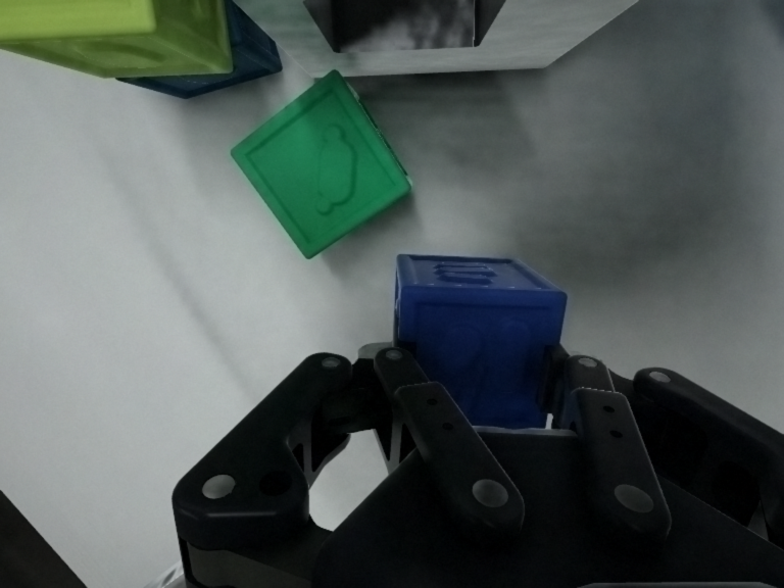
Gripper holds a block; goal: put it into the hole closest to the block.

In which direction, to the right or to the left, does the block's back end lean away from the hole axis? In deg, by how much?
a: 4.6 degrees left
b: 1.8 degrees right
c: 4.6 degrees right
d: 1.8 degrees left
a
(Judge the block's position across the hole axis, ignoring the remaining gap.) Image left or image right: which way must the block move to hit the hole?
Image left
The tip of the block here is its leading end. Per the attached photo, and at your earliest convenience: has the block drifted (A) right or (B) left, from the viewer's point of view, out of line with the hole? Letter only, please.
A
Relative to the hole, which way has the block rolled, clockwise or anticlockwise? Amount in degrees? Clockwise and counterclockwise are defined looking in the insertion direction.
clockwise, 3.0 degrees
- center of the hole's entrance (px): (405, 27)
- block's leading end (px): (470, 269)
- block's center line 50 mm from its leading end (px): (457, 388)
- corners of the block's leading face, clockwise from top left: (396, 252), (519, 257), (570, 293), (401, 286)
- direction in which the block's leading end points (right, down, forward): [0.05, -0.96, -0.29]
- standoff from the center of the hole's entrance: 80.7 mm
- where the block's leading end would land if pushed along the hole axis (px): (474, 25)
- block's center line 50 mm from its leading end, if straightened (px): (467, 389)
